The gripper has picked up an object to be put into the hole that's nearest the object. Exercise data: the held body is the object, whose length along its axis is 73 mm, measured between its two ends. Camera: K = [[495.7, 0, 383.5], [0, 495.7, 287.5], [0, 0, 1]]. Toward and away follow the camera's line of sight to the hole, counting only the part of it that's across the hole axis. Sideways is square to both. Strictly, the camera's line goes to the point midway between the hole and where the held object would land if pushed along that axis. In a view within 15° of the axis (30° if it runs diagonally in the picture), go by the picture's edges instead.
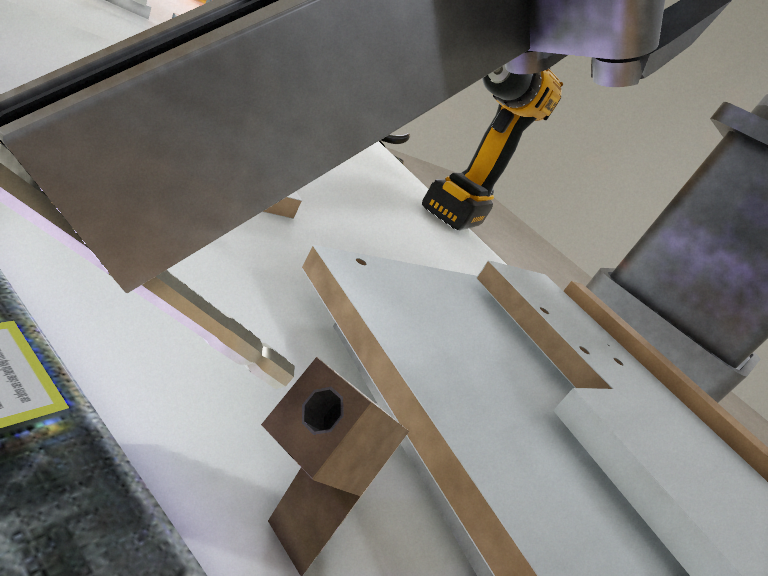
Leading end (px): (281, 374)
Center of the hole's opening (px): (322, 410)
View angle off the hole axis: 32°
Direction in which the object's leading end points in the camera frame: [0.40, 0.53, 0.75]
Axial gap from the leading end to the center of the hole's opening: 18.2 mm
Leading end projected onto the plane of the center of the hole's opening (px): (321, 400)
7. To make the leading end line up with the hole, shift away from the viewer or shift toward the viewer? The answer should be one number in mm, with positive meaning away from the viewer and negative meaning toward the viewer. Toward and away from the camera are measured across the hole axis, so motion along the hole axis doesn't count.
-1.5
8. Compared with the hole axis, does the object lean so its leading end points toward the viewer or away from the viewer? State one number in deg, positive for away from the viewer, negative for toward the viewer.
-5
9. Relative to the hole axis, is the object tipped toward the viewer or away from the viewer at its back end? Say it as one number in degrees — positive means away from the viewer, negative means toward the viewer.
5
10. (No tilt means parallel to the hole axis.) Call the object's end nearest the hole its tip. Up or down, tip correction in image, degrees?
Up 2°
